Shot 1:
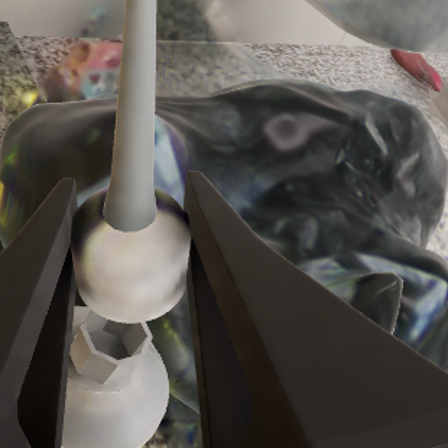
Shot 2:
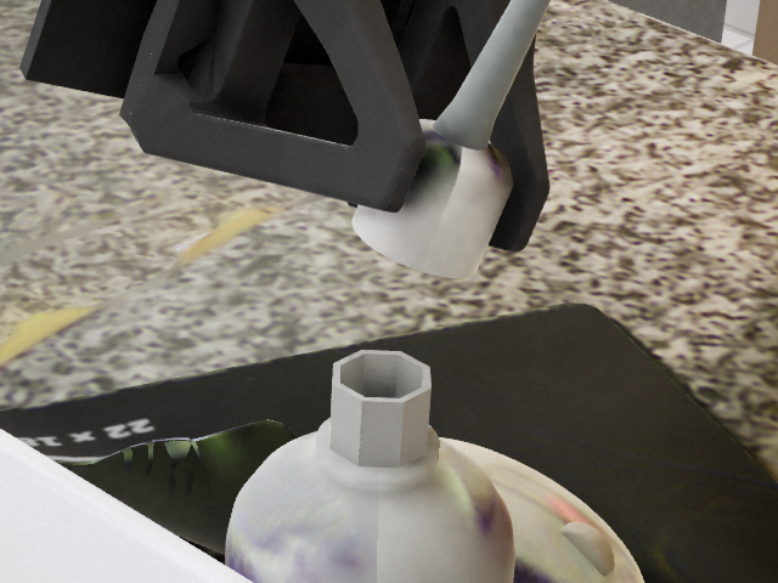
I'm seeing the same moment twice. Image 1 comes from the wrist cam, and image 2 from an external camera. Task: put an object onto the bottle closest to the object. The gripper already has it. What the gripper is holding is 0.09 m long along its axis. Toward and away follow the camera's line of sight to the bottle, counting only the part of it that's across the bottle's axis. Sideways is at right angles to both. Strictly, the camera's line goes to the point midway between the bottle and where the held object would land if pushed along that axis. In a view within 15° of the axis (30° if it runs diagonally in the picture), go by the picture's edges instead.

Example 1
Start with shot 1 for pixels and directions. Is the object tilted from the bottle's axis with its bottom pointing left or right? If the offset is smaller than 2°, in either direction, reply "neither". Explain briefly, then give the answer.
Bottom at (131, 277)
50 mm back along its center line: (127, 103)
If it were straight, that would be at (222, 112)
The difference has a component of 84.7 px left
At about 5.91 px/mm, that's 84.7 / 5.91 = 14.3 mm
Its top leans asin(14.3 / 50) = 17° that way, so its bottom points right
So: Right
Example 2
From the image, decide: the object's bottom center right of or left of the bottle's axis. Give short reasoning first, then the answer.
Bottom at (131, 277), bottle at (117, 332)
Gap along the axis ≈ 27.5 mm
Pushed straight on, it lands at (98, 330)
Its miss has a component of 16.8 px left
Scale that way ≈ 3.72 px/mm
Offset = 16.8 / 3.72 = 4.5 mm
So: Left
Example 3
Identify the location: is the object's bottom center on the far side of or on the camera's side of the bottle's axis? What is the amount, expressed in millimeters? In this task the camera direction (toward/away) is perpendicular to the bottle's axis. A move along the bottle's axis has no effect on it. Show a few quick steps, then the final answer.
Shot 1: bottom at (131, 277), bottle at (117, 332)
Shot 2: bottom at (414, 245), bottle at (381, 375)
Let g be the gap along the axis, d the offset away from shot 1's camera, and s the offset to the right in shot 1
s ≈ -4.5 mm
In shot 1 it looks 12.7 mm out along the axis: 0.54 g + 0.84 d + 0.02 s = 12.7
In shot 2 it looks 24.5 mm out along the axis: 0.85 g - 0.53 d + 0.03 s = 24.5
Solving: g = 27.5 mm, d = -2.4 mm
So: Camera's side, 2.4 mm
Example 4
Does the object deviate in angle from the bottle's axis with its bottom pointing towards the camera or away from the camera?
Away
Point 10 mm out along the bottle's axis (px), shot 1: (129, 315)
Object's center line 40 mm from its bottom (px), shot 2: (493, 50)
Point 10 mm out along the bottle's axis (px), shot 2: (384, 330)
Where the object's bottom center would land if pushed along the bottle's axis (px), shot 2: (406, 370)
